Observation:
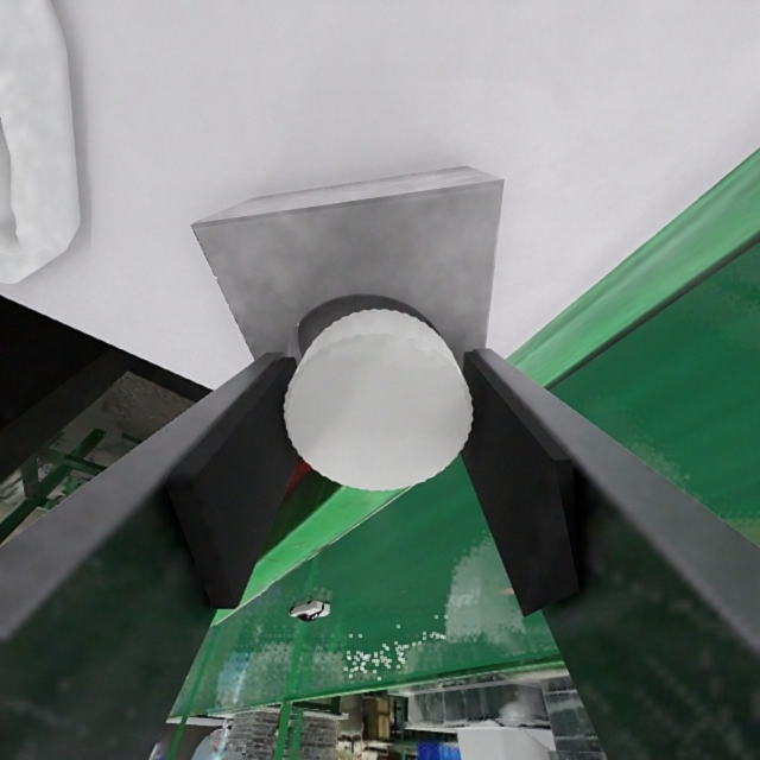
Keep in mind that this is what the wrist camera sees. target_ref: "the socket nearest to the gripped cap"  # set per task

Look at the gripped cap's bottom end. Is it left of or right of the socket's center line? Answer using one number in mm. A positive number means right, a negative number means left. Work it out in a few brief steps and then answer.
Leading end at [379, 383], socket at [367, 369]
Gap along the axis ≈ 5.4 mm
Pushed straight in, it lands at [379, 370]
Its miss has a component of 12.9 px right
Scale that way ≈ 3.71 px/mm
Offset = 12.9 / 3.71 = 3.5 mm
Final answer: 3.5
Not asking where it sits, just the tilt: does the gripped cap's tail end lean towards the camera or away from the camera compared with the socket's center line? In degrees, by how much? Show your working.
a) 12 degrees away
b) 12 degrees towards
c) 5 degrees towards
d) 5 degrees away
Leading end at [379, 383]
10 mm back along its center line: [378, 403]
If it were straight, that would be at [377, 410]
The difference has a component of 6.4 px towards the camera
At about 3.17 px/mm, that's 6.4 / 3.17 = 2.0 mm
Its tail end leans asin(2.0 / 10) = 12° that way, so its leading end points away from the camera
Final answer: b
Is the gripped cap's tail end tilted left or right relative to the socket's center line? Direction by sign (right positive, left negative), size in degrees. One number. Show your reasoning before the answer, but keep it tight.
Leading end at [379, 383]
10 mm back along its center line: [378, 403]
If it were straight, that would be at [377, 410]
The difference has a component of 0.3 px right
At about 4.39 px/mm, that's 0.3 / 4.39 = 0.1 mm
Its tail end leans asin(0.1 / 10) = 1° that way, so its leading end points left
Final answer: 1
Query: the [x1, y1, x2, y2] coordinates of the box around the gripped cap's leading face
[304, 308, 454, 442]
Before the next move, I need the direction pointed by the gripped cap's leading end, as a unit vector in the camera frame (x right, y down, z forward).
[0.01, -0.46, 0.89]
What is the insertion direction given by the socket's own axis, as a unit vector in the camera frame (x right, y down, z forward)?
[0.04, -0.63, 0.78]
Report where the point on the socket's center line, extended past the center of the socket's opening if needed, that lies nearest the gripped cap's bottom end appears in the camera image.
[365, 382]
